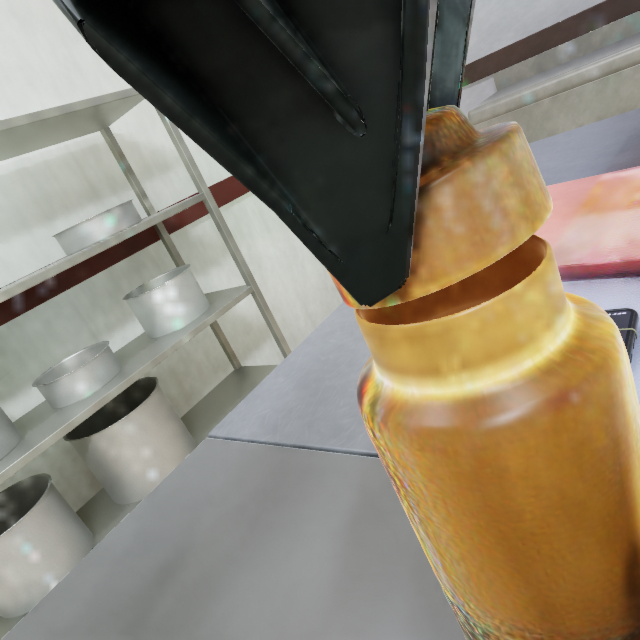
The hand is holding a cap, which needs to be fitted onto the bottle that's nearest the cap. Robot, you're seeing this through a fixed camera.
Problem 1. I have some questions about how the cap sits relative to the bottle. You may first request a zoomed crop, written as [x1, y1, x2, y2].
[250, 60, 600, 410]
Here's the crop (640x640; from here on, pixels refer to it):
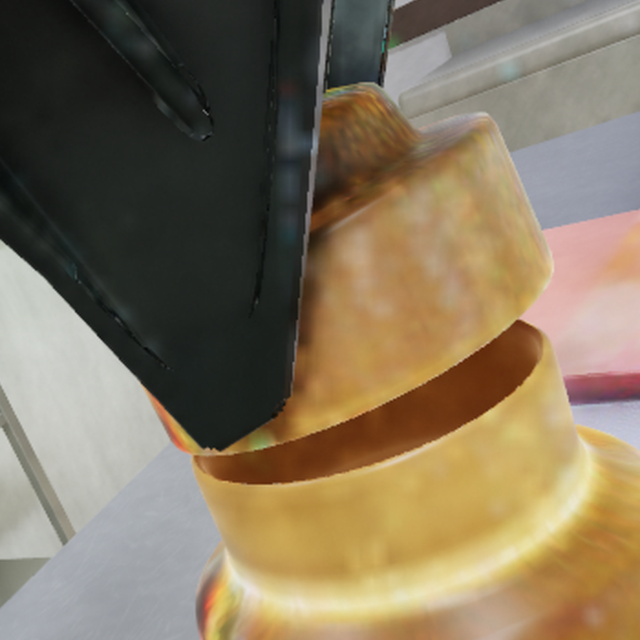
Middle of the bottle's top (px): (356, 392)
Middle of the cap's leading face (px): (347, 350)
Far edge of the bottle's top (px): (338, 342)
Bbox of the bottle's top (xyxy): [188, 313, 551, 488]
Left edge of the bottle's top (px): (187, 453)
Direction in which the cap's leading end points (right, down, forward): [0.48, 0.83, 0.27]
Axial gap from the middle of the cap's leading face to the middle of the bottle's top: 4.8 mm
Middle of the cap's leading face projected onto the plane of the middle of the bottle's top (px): (358, 379)
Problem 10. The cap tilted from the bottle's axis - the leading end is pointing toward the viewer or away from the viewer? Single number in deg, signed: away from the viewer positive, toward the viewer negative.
-2
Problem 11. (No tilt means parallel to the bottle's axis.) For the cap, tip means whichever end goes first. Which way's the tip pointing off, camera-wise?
Toward the camera.
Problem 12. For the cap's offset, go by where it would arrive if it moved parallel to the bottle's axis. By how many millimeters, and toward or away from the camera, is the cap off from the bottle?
4.9 mm away from the camera.
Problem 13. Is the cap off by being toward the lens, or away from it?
Away from the lens, 4.9 mm.
